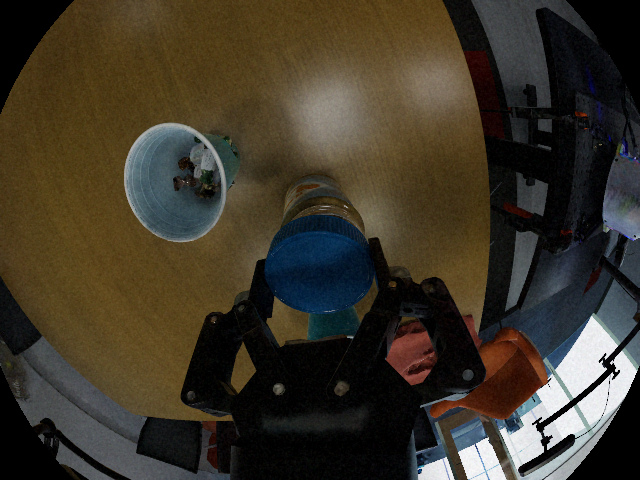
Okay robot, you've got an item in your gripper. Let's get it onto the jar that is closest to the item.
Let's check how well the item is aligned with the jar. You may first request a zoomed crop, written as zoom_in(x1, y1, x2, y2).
zoom_in(250, 150, 410, 310)
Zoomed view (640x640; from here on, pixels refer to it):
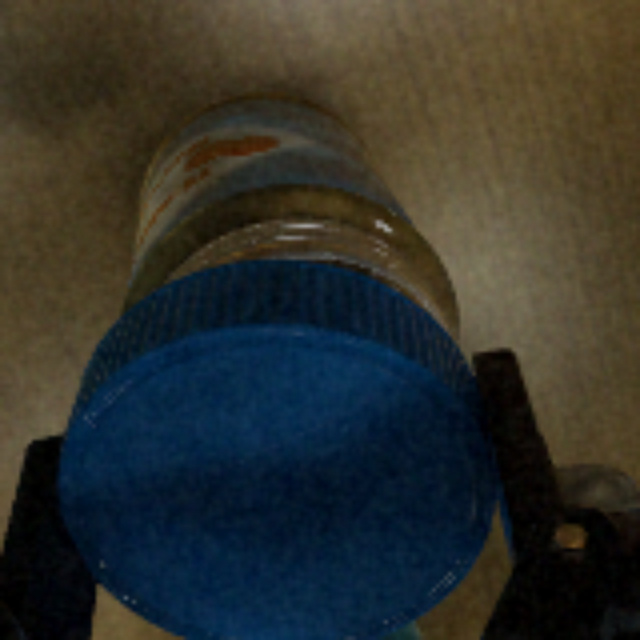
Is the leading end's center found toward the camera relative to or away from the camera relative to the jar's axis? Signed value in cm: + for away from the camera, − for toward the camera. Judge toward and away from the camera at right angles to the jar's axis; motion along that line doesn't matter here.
-0.42
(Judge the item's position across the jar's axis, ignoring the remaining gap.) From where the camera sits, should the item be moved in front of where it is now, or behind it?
behind
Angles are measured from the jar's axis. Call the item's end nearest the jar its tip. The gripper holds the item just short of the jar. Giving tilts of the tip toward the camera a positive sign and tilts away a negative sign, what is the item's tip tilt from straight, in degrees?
+4°
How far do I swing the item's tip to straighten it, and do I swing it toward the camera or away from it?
4°, away from the camera
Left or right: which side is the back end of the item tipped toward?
Left
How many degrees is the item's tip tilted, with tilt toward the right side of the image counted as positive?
7°
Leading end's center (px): [278, 442]
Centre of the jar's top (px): [302, 404]
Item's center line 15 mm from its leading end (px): [276, 498]
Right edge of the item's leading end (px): [483, 419]
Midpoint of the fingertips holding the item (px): [272, 404]
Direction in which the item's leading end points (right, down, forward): [0.02, -0.54, 0.84]
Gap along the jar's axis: 1.82 cm
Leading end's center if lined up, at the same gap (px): [313, 456]
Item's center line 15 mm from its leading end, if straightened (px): [285, 491]
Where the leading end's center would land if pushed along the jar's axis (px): [270, 391]
